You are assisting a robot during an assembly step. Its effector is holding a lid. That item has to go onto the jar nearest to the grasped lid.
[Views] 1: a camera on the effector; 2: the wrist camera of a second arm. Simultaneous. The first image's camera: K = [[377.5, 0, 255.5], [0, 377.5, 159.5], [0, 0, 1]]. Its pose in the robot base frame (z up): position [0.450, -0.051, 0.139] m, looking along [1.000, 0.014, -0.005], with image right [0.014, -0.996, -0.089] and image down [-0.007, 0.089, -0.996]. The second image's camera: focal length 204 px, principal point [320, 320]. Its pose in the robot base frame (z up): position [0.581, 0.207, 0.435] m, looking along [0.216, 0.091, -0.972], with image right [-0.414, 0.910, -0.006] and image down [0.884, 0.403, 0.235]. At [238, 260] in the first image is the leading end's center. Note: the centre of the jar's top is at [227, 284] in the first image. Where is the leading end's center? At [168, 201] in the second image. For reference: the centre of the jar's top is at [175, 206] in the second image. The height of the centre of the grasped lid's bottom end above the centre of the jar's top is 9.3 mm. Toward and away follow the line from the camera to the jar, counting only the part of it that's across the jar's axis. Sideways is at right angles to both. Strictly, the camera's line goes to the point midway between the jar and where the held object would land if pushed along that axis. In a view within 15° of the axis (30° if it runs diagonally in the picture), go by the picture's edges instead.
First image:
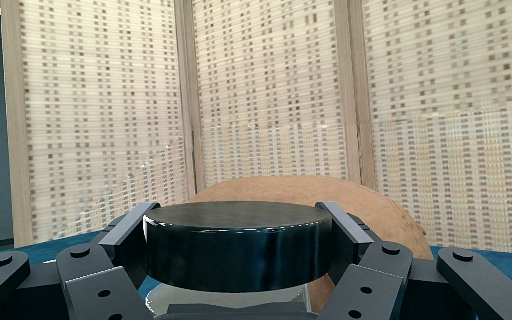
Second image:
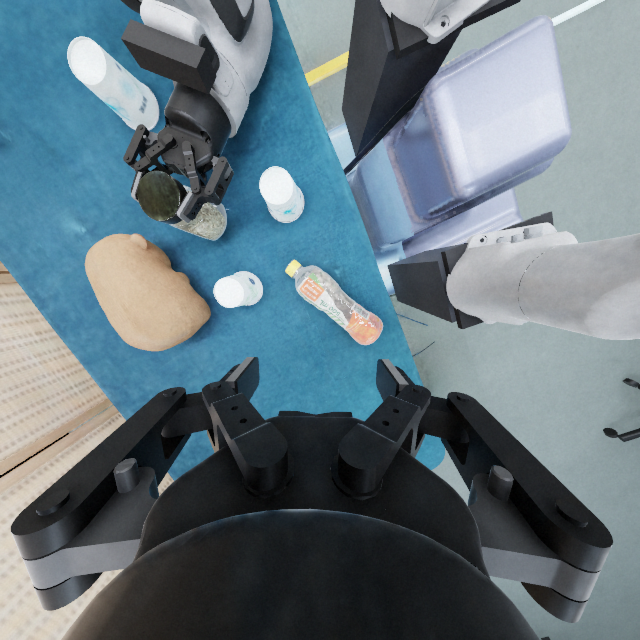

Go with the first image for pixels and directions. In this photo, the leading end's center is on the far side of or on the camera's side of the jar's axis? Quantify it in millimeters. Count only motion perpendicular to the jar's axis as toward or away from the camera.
Camera's side, 3.0 mm
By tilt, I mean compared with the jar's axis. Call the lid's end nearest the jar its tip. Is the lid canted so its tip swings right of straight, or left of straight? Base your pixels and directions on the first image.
Left
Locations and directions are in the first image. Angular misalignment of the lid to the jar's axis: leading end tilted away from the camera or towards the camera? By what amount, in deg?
Away, 1 degree
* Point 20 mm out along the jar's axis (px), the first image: [222, 229]
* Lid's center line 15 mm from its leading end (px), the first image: [238, 217]
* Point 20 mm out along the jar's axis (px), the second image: [166, 201]
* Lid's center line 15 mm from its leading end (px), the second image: [159, 196]
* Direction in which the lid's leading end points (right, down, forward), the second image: [0.09, -0.19, 0.98]
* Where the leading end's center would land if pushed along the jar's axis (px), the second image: [173, 203]
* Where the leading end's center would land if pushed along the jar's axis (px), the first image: [240, 286]
